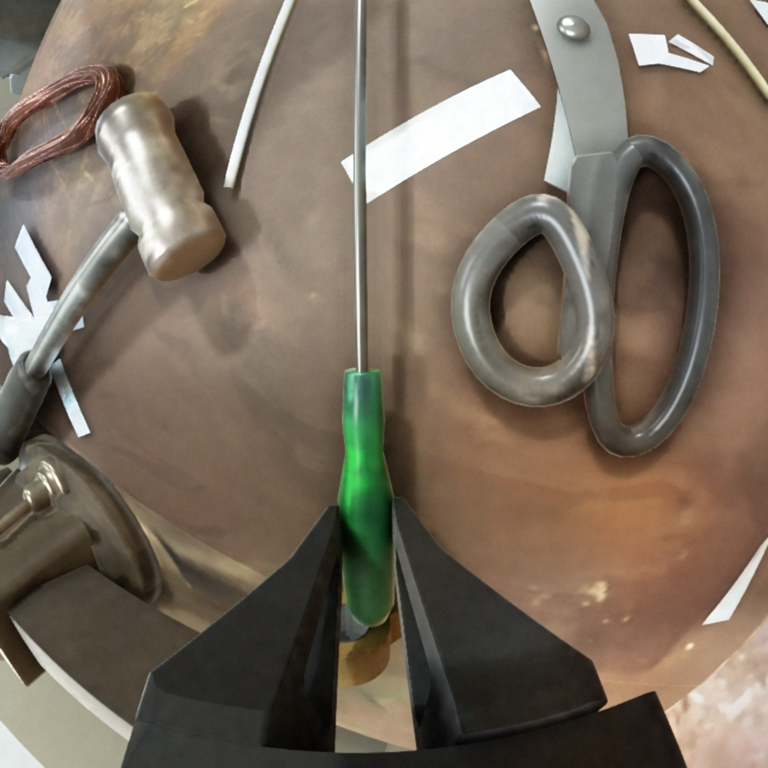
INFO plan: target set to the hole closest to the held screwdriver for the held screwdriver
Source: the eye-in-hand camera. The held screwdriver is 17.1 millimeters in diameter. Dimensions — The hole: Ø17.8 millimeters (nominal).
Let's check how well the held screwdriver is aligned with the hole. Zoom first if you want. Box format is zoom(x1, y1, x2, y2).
zoom(280, 460, 460, 640)
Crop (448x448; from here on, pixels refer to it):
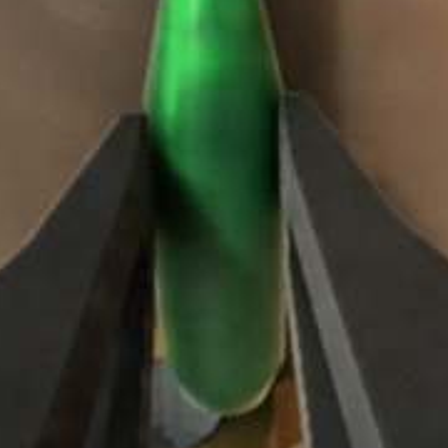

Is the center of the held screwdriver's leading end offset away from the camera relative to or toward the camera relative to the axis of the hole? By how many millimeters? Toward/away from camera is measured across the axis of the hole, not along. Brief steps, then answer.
Leading end at (225, 388), hole at (160, 404)
Gap along the axis ≈ 1.3 mm
Pushed straight in, it lands at (225, 393)
Its miss has a component of 9.4 px away from the camera
Scale that way ≈ 4.94 px/mm
Offset = 9.4 / 4.94 = 1.9 mm
Answer: Away, 1.9 mm

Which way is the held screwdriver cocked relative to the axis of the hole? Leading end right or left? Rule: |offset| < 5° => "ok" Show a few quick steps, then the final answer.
Leading end at (225, 388)
50 mm back along its center line: (214, 113)
If it were straight, that would be at (222, 113)
The difference has a component of 7.5 px left
At about 8.43 px/mm, that's 7.5 / 8.43 = 0.9 mm
Its rear end leans asin(0.9 / 50) = 1° that way, so its leading end points right
Answer: ok

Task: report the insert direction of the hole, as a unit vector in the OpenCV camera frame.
[-0.01, 0.97, 0.26]

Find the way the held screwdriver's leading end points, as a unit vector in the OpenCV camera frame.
[0.01, 0.97, 0.26]
